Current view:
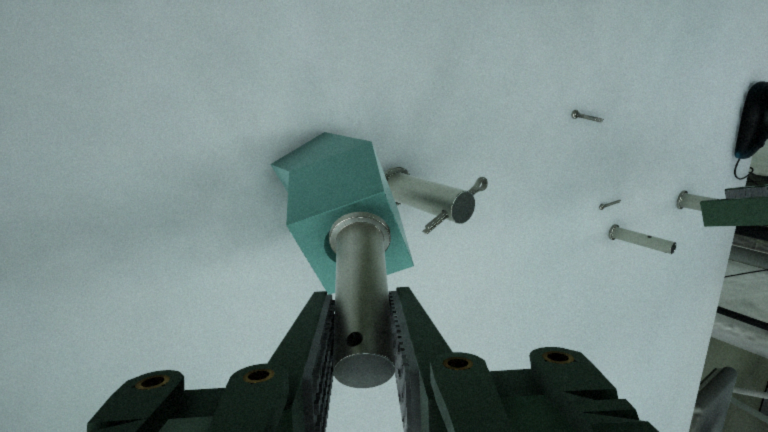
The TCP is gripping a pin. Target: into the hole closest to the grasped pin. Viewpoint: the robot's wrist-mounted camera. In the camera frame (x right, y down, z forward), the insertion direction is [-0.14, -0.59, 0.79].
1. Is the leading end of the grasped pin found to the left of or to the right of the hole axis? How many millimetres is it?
Right, 2.7 mm

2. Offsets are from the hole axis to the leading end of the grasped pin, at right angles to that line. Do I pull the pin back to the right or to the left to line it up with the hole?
left

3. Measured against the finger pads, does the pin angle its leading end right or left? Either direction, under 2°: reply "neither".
neither

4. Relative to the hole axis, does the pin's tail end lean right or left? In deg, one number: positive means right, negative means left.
-4.4

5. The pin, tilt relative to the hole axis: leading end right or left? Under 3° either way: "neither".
Right

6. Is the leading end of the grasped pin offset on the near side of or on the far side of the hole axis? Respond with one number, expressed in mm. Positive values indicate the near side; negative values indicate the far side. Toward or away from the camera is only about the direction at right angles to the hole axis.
12.4

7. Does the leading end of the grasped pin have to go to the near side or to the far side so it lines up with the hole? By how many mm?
Far side, 12.4 mm

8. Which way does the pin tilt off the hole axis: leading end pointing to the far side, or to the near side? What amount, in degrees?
Near side, 0.8°
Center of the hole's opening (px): (355, 243)
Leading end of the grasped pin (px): (359, 235)
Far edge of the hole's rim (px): (358, 266)
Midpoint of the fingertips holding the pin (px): (363, 323)
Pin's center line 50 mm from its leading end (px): (363, 330)
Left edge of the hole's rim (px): (324, 248)
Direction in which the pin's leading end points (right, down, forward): [-0.06, -0.61, 0.79]
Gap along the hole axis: 9.5 mm
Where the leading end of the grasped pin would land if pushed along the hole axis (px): (357, 221)
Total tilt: 4.5°
